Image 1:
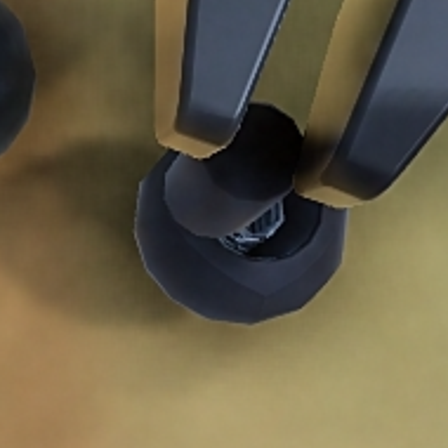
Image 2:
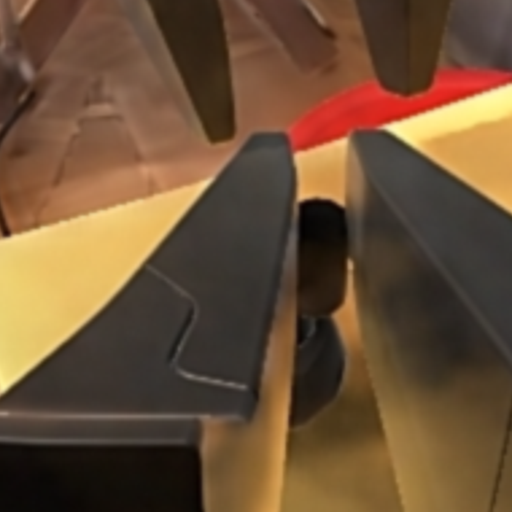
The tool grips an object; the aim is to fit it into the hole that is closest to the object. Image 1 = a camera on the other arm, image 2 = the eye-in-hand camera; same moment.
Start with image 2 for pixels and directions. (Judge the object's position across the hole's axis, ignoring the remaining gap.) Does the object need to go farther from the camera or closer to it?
Closer to the camera, by 2 mm.

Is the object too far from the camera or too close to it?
Too far from the camera, by 2 mm.

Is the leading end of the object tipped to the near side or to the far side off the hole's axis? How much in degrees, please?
far side, 2°
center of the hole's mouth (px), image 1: (262, 203)
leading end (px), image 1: (210, 192)
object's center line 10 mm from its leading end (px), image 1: (244, 159)
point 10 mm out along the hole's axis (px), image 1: (299, 175)
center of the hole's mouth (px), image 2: (274, 320)
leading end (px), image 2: (313, 295)
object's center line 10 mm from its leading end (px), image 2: (317, 235)
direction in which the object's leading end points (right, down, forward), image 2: [0.04, 0.85, 0.53]
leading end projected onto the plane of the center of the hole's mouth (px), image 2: (313, 310)
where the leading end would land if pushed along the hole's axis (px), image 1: (202, 199)
